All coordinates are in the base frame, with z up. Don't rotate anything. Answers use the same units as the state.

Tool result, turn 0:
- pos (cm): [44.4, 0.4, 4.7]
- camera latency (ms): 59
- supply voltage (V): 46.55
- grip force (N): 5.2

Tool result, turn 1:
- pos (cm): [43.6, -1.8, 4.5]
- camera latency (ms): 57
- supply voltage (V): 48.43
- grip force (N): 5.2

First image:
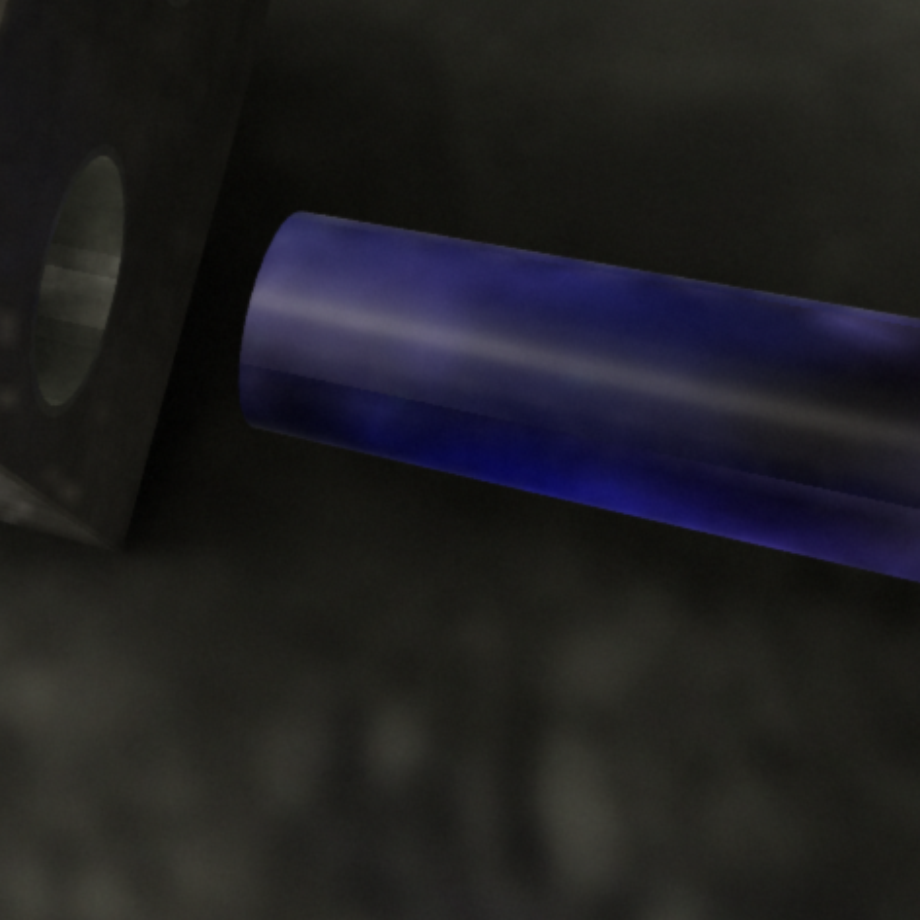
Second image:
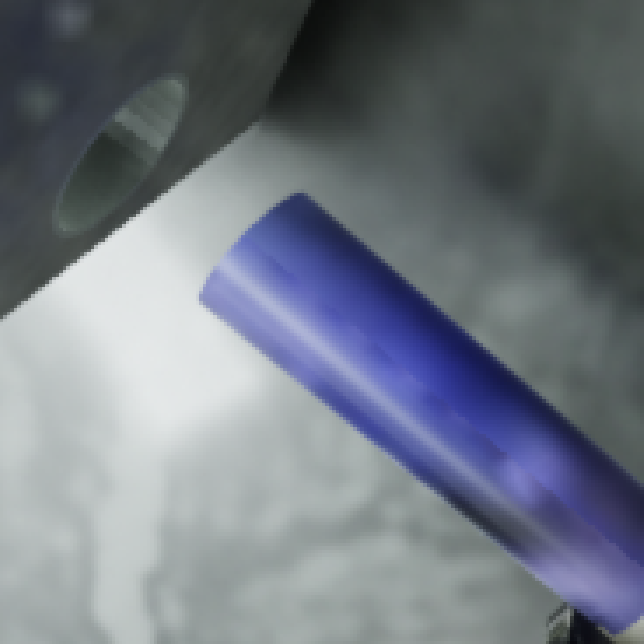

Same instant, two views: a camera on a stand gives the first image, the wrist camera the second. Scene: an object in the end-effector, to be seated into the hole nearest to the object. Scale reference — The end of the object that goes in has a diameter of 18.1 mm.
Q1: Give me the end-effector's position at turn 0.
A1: [44.4, 0.4, 4.7]
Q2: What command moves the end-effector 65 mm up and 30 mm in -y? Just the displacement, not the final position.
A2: [0.0, -3.0, 6.5]
